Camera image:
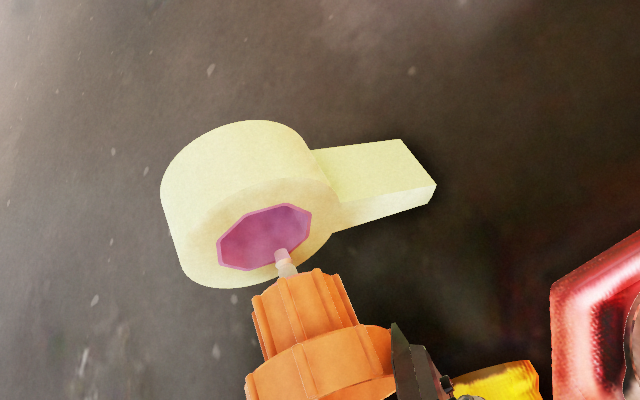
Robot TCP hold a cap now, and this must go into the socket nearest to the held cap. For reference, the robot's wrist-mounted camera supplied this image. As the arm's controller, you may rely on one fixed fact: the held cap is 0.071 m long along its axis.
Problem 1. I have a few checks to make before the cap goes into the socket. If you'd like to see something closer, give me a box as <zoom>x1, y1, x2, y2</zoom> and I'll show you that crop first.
<zoom>180, 110, 470, 400</zoom>
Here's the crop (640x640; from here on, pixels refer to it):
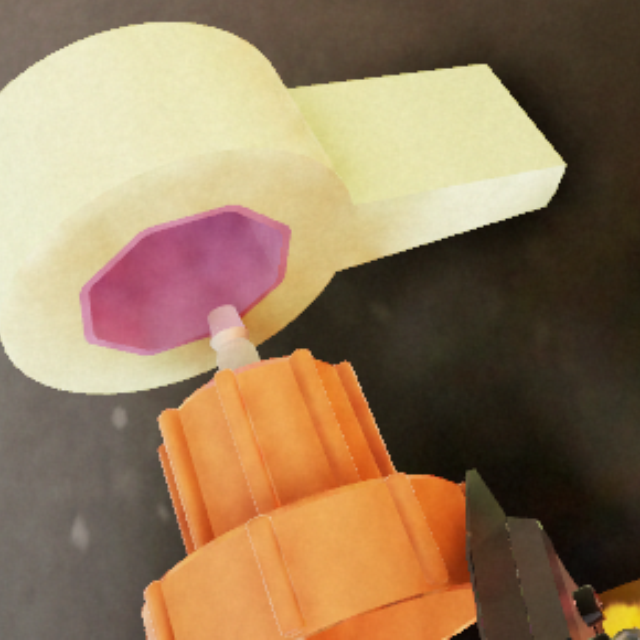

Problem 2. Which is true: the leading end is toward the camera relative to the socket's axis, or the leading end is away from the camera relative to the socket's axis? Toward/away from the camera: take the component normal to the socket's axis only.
Away

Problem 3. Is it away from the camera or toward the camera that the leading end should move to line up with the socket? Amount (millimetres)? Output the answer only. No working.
8 mm toward

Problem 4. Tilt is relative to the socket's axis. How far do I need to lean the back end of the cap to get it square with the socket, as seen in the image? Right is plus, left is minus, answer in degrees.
5°

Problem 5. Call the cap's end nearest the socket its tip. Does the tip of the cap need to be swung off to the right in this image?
No.

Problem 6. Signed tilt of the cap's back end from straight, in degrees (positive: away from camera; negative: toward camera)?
+2°

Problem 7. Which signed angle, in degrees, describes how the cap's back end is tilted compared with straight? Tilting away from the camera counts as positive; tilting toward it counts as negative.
+2°
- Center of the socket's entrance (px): (188, 284)
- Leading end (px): (221, 313)
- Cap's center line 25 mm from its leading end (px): (259, 420)
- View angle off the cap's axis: 61 degrees
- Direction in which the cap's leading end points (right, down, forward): [-0.34, -0.77, 0.54]
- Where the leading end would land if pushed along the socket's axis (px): (213, 295)
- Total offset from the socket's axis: 9 mm
